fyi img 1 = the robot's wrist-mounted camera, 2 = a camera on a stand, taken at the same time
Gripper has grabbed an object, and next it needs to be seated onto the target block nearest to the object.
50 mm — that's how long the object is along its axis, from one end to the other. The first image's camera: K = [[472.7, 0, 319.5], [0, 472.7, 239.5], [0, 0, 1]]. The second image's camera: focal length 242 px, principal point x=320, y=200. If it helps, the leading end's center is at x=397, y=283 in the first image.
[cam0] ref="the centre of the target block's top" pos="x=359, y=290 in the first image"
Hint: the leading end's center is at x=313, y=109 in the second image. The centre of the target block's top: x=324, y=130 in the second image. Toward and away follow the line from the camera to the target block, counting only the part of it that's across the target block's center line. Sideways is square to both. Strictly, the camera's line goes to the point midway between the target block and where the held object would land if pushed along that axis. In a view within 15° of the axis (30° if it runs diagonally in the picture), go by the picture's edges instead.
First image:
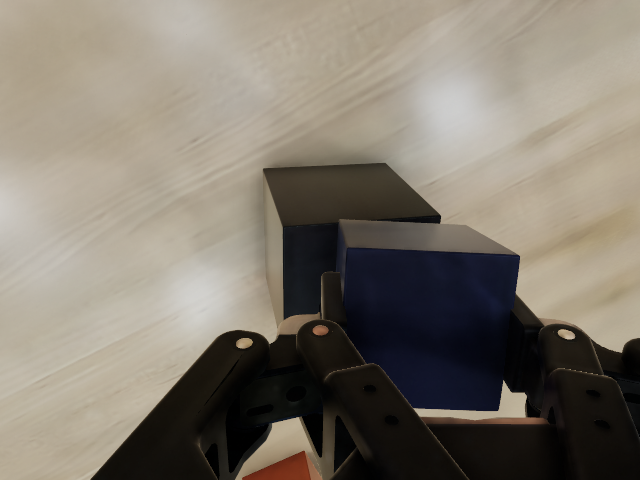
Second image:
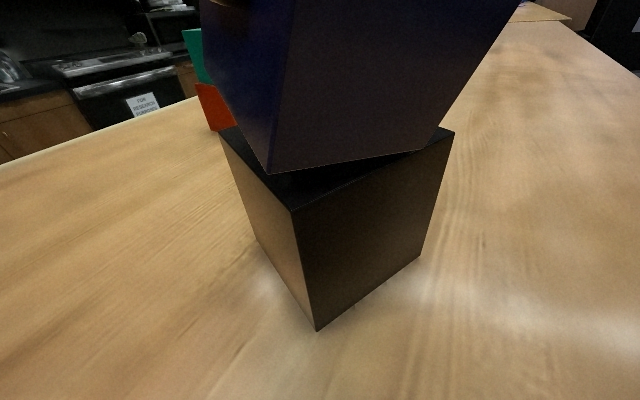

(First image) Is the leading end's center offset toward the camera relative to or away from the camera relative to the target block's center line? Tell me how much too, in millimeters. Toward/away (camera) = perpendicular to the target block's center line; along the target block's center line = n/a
toward, 4 mm
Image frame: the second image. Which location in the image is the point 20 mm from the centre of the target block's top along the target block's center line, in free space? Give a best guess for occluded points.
x=321, y=72
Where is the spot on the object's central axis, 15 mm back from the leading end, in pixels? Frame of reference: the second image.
x=327, y=54
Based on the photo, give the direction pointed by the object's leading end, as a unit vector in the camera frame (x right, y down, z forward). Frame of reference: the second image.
[-0.25, 0.68, 0.69]
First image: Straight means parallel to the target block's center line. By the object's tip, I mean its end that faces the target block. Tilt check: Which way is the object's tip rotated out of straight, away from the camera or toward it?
The tip is rotated 20° away from the camera.
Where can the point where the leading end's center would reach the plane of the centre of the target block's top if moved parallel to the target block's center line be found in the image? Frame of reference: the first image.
x=386, y=265
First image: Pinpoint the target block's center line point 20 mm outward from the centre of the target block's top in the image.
x=374, y=318
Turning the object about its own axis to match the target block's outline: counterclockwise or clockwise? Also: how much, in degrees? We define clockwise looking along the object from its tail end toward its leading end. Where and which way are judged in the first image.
counterclockwise, 3°
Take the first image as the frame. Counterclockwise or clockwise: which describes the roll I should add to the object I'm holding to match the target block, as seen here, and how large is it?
Counterclockwise, 3°.
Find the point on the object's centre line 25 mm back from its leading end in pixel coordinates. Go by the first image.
x=409, y=304
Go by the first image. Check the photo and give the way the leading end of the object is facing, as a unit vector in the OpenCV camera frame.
[0.00, -0.21, 0.98]
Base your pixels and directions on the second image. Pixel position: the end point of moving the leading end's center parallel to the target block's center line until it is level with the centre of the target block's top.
x=317, y=149
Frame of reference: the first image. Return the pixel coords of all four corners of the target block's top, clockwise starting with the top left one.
x=281, y=226, x=442, y=215, x=422, y=341, x=283, y=359
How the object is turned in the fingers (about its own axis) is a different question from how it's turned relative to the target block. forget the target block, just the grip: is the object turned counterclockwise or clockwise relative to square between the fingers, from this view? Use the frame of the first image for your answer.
clockwise
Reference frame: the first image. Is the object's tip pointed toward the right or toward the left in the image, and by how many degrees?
Toward the right, 3°
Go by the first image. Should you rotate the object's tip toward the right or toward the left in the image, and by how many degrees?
Toward the left, 3°
